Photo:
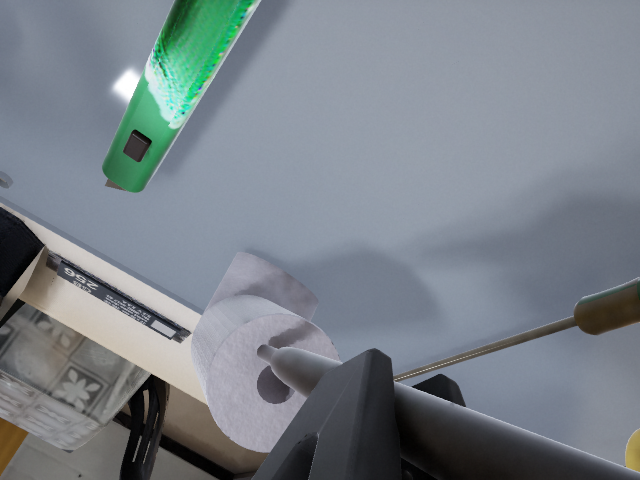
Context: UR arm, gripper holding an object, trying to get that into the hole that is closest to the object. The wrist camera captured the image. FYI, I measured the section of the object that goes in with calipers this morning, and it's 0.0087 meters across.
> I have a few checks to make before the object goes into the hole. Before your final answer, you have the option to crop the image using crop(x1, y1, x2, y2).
crop(170, 240, 350, 420)
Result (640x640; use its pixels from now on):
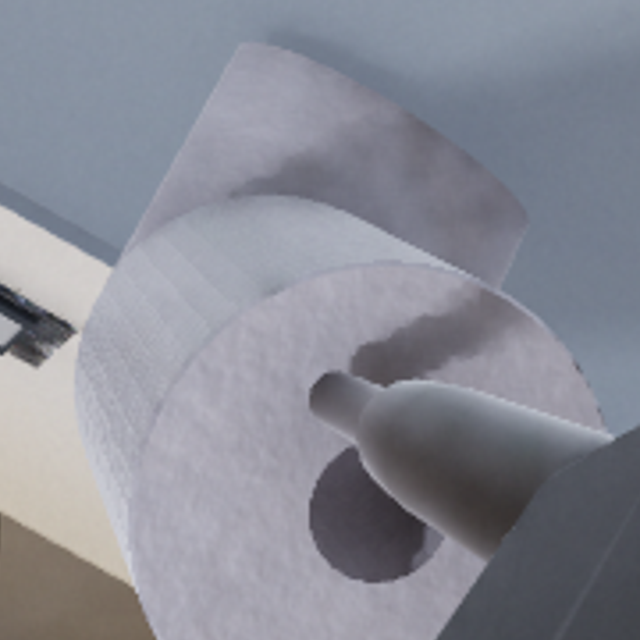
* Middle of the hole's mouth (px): [380, 510]
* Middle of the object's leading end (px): [335, 399]
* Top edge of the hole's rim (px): [380, 437]
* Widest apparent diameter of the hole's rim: 148 px
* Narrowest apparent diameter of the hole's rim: 138 px
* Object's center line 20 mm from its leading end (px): [420, 439]
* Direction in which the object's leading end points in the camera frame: [-0.35, 0.04, 0.94]
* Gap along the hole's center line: 3.1 mm
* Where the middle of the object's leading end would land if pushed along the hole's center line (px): [328, 391]

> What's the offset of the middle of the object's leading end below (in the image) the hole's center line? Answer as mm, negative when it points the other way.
-8.9

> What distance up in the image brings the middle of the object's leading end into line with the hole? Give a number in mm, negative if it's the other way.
-8.9

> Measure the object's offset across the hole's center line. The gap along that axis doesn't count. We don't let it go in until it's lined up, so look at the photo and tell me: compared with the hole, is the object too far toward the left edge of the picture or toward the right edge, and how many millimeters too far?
Toward the left edge, 3.9 mm

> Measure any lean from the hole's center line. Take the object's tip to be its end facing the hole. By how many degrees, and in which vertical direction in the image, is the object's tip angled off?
2.1° down

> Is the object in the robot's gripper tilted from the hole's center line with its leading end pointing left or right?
Left

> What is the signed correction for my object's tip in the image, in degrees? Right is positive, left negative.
5.2°
